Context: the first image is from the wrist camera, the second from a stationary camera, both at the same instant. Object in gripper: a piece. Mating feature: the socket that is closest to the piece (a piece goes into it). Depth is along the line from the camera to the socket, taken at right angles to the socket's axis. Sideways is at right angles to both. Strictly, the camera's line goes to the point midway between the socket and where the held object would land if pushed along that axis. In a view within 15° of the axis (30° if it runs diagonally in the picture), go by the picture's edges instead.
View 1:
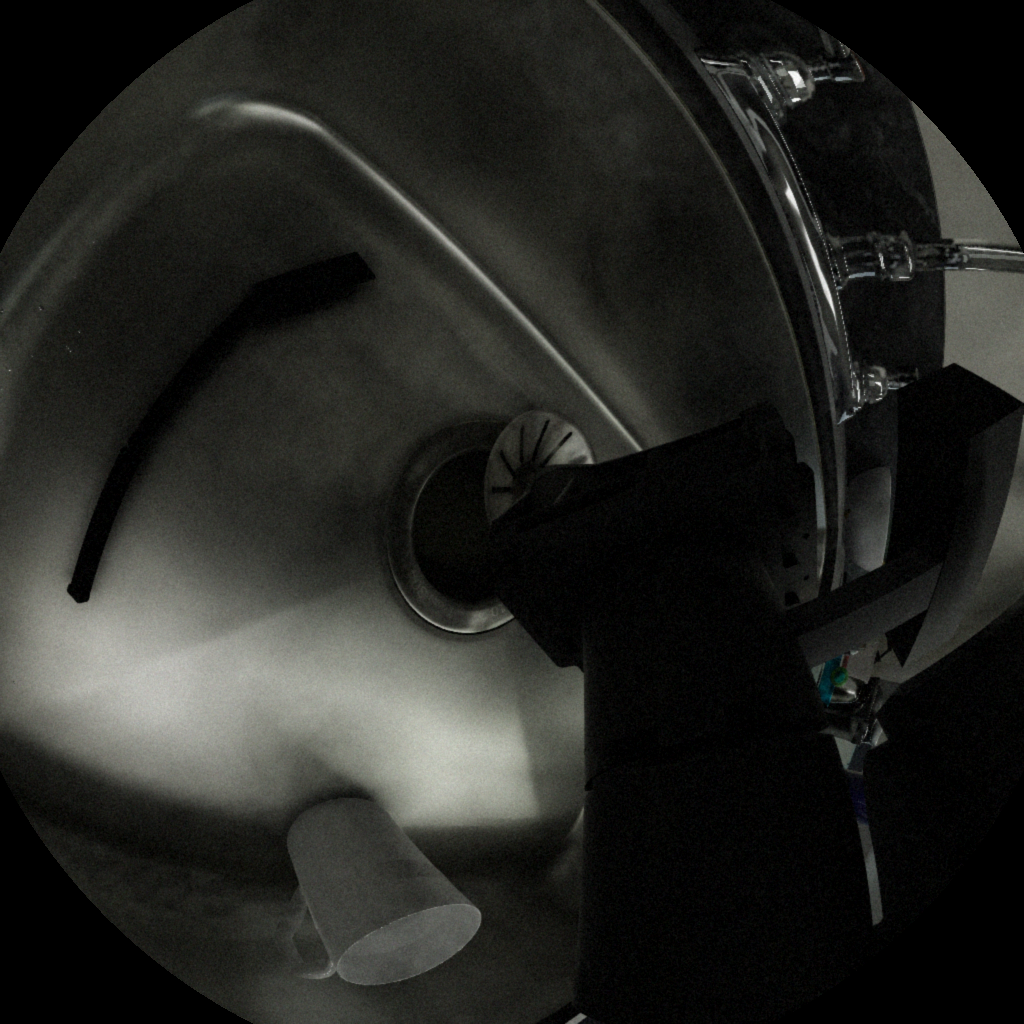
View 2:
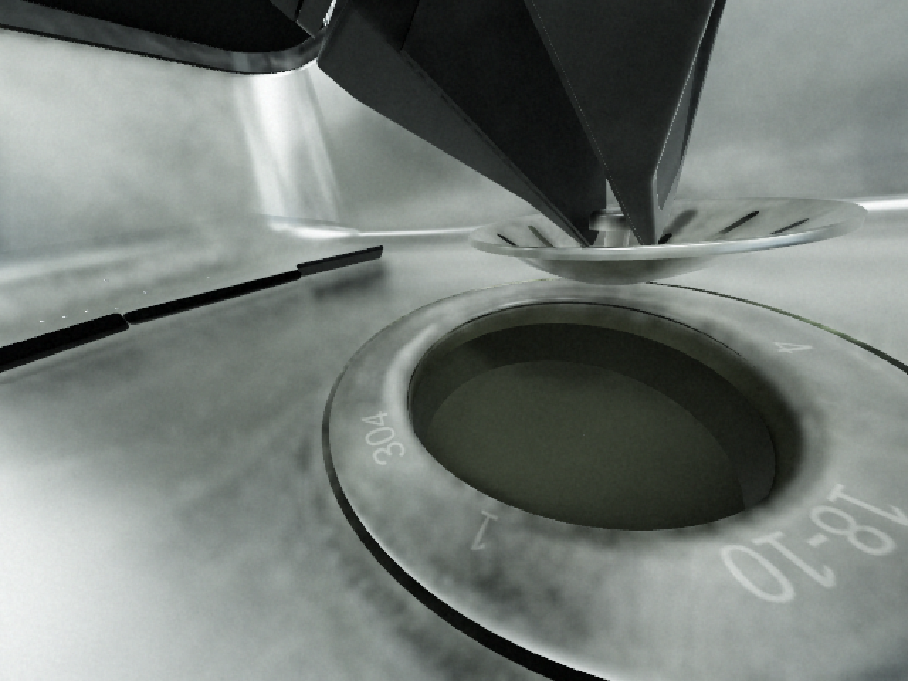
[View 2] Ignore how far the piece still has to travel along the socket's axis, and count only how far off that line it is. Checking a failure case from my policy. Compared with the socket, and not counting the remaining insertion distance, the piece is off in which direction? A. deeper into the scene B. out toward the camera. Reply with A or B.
A

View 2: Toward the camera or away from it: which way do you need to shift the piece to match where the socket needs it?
Toward

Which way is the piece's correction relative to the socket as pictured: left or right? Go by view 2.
Left

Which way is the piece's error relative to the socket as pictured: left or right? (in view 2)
Right
